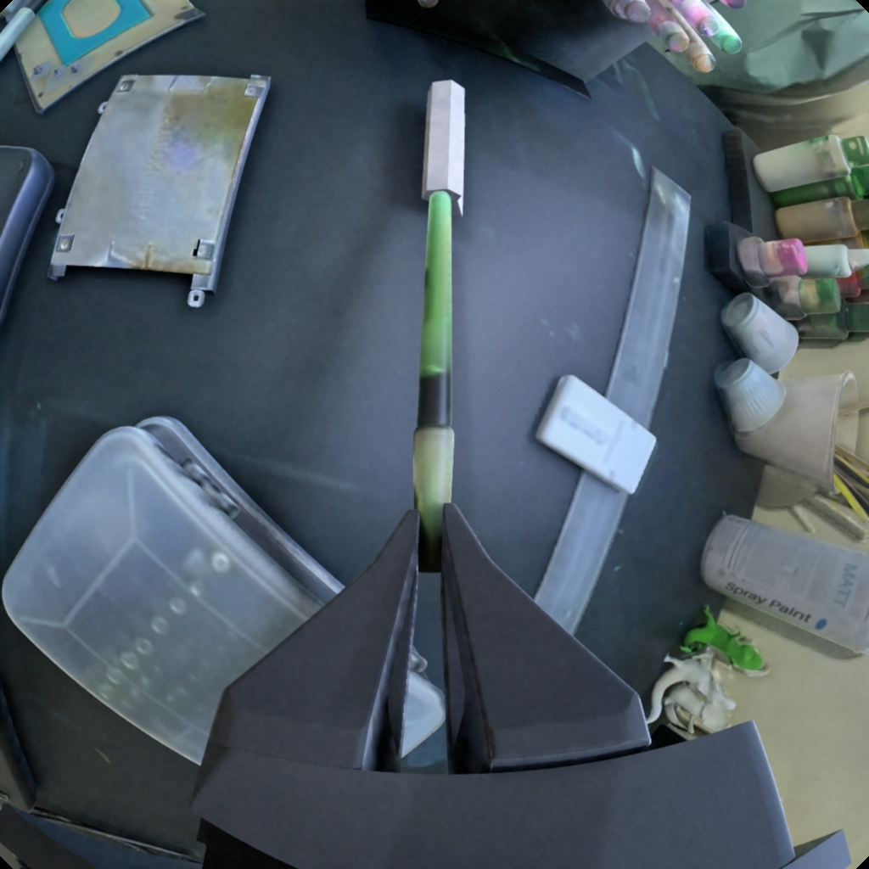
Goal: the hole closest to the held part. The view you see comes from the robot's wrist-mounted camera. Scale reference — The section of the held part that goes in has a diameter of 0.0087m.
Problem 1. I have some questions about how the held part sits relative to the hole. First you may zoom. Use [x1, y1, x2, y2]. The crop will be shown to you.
[390, 170, 510, 290]
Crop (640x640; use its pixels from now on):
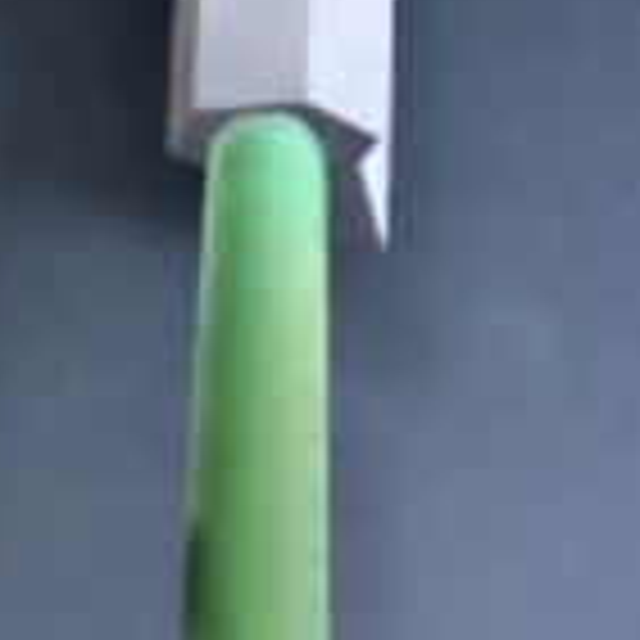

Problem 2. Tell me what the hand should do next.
Tilt the held part's rear end 20 degrees away from the camera, pivoting on its leading end. Shift the held part 0.6 mm right and 8.3 mm away from the camera. Then guide it straight in.
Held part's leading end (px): (267,138)
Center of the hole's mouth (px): (274,145)
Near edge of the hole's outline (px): (276,118)
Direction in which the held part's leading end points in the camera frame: [0.03, -0.97, 0.23]
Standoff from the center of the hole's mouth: 3.5 mm
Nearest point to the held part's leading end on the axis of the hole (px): (273,185)
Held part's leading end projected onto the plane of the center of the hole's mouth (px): (268,97)
